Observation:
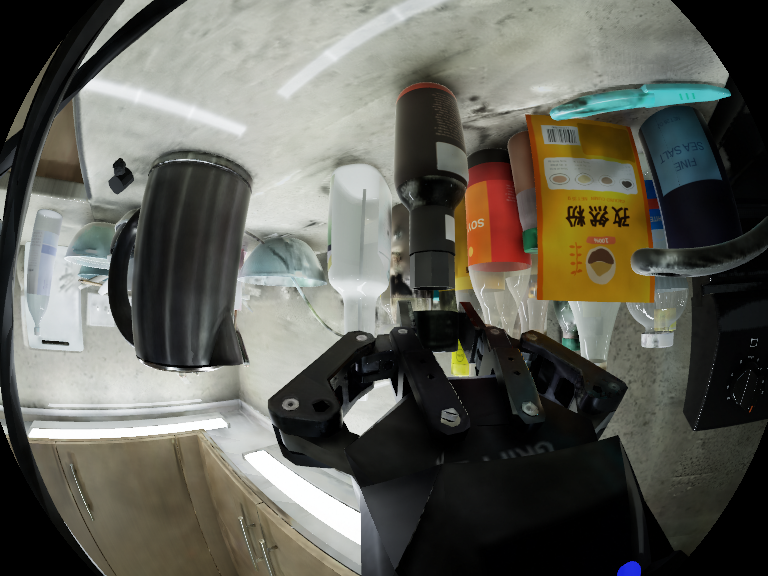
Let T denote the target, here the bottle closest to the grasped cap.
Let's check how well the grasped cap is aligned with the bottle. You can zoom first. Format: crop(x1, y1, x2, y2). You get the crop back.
crop(370, 260, 470, 360)
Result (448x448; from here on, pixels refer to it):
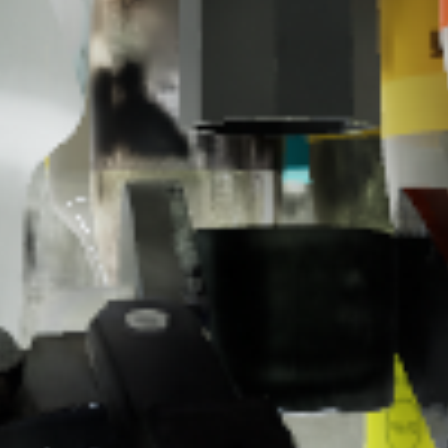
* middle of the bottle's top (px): (279, 127)
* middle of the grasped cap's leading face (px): (278, 236)
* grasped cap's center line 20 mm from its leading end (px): (278, 379)
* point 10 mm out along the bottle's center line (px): (279, 199)
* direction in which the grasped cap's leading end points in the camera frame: [0.01, -0.98, 0.18]
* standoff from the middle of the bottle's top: 15.3 mm
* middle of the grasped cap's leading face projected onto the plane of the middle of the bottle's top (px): (278, 127)
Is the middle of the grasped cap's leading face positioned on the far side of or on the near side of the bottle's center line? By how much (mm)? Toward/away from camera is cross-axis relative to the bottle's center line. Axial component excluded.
Unclear from this view: somewhere between 20.0 mm to the near side and 8.0 mm to the far side. I'd look again from closer, or from another side.
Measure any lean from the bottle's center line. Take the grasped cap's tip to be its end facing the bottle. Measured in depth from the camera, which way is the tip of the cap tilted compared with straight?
Away from the camera
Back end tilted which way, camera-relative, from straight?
Toward the camera.
